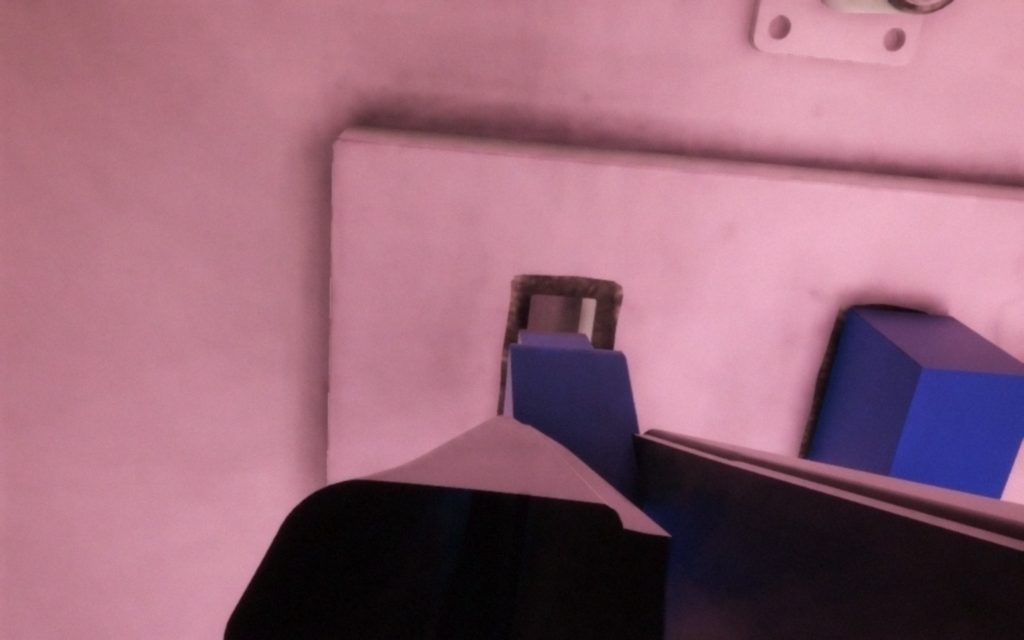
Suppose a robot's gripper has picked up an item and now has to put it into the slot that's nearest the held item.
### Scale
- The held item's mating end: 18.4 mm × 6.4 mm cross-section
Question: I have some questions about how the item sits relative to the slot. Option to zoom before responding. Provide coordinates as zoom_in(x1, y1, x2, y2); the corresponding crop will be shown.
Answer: zoom_in(400, 220, 750, 570)
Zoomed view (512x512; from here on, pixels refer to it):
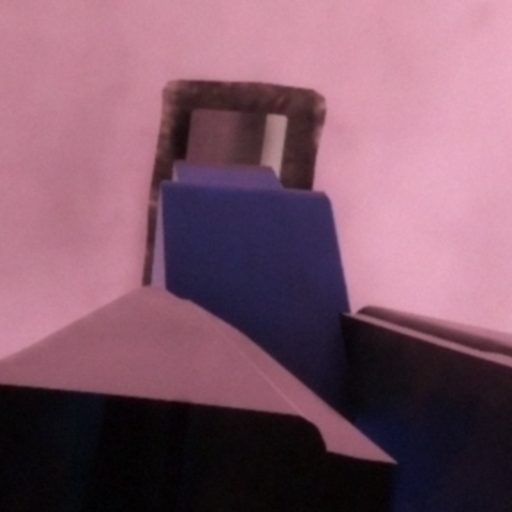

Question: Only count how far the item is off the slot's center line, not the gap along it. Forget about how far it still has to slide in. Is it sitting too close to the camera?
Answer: Yes

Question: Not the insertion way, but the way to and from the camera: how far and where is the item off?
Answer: 1.1 mm too close to the camera

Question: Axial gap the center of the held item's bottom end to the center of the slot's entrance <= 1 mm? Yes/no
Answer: no
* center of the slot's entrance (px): (225, 230)
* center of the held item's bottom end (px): (210, 296)
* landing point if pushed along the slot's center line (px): (198, 222)
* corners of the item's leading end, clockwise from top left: (174, 159), (272, 166), (244, 426), (150, 421)
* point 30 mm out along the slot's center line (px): (275, 476)

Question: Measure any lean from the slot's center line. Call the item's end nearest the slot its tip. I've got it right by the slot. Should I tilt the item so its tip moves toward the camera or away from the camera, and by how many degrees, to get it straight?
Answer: Tip toward the camera, 7°

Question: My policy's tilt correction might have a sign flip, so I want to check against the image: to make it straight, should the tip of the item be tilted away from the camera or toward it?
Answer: The tip should be tilted toward the camera.
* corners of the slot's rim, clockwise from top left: (190, 106), (291, 114), (257, 344), (164, 338)
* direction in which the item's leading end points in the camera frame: [-0.05, -0.24, 0.97]
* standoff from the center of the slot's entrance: 11.7 mm
